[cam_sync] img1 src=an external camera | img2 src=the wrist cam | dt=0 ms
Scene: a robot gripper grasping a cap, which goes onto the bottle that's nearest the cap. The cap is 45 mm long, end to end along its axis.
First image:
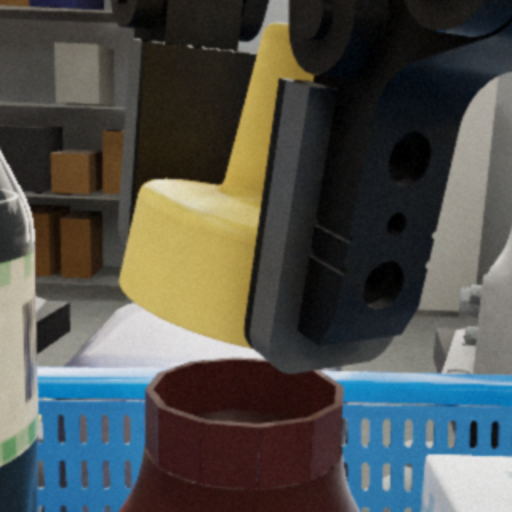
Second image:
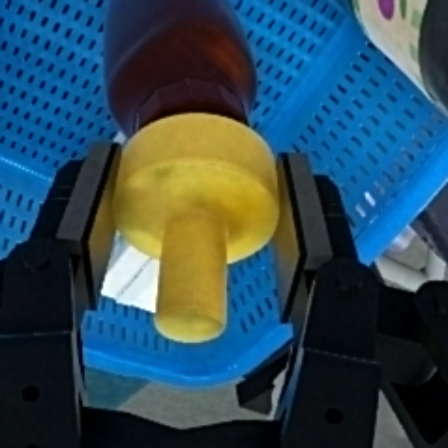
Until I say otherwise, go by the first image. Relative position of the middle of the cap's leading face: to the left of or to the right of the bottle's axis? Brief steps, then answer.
Leading end at (239, 307), bottle at (246, 387)
Gap along the axis ≈ 14.9 mm
Pushed straight on, it lands at (237, 392)
Its miss has a component of 8.9 px left
Scale that way ≈ 5.8 px/mm
Offset = 8.9 / 5.8 = 1.5 mm
Answer: left
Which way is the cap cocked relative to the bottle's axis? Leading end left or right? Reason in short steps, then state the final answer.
Leading end at (239, 307)
30 mm back along its center line: (287, 129)
If it were straight, that would be at (245, 122)
The difference has a component of 42.0 px right
At about 6.37 px/mm, that's 42.0 / 6.37 = 6.6 mm
Its rear end leans asin(6.6 / 30) = 13° that way, so its leading end points left
Answer: left
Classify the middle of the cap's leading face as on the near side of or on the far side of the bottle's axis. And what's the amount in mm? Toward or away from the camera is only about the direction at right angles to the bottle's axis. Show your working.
The first image: leading end at (239, 307), bottle at (246, 387)
The second image: leading end at (197, 172), bottle at (194, 148)
Let g be the gap along the axis, d the offset away from the first image's camera, and s the offset to the right in the first image
s ≈ -1.5 mm
In the first image it looks 13.2 mm out along the axis: 0.94 g + 0.34 d = 13.2
In the second image it looks -0.6 mm across the axis (right is positive): 0.72 d - 0.69 s = -0.6
Solving: g = 14.9 mm, d = -2.3 mm
Answer: near side, 2.3 mm
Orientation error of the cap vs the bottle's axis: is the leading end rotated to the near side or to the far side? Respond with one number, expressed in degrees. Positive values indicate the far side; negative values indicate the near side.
2
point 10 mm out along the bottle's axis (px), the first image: (247, 332)
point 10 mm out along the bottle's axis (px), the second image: (199, 169)
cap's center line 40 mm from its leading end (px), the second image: (190, 310)
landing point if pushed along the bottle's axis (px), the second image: (191, 141)
